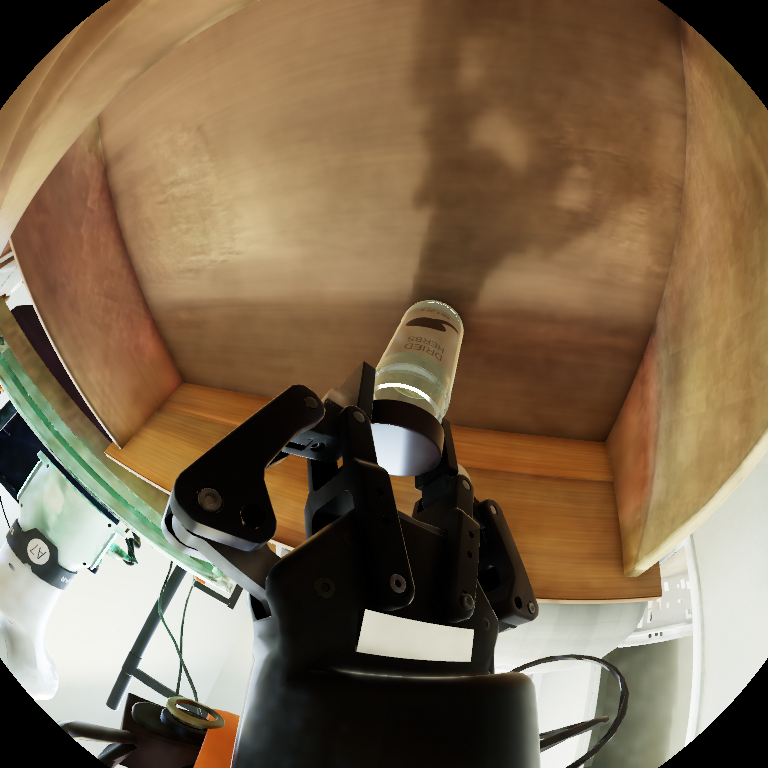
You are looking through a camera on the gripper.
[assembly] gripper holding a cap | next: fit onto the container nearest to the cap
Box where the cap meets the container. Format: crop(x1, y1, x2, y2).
crop(330, 340, 490, 500)
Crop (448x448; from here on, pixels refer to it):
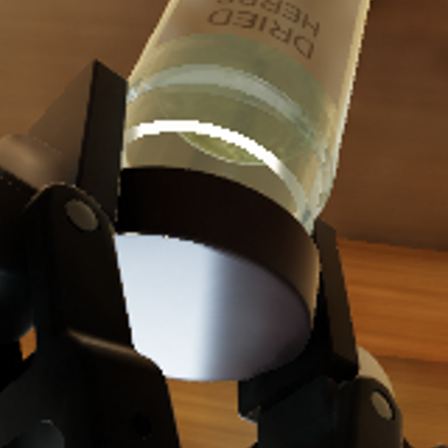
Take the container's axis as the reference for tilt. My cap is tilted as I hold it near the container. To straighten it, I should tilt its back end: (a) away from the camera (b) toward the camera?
b
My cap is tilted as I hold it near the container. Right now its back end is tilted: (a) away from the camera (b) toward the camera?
a
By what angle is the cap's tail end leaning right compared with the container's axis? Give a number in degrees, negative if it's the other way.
6.1
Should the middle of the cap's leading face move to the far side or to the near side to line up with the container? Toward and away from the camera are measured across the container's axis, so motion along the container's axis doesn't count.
near side
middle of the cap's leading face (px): (184, 254)
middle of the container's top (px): (198, 211)
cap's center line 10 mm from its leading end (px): (172, 305)
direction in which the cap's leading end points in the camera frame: [0.20, -0.72, 0.67]
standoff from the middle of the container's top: 9 mm
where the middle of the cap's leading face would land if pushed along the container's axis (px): (197, 217)
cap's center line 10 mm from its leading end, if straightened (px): (167, 300)
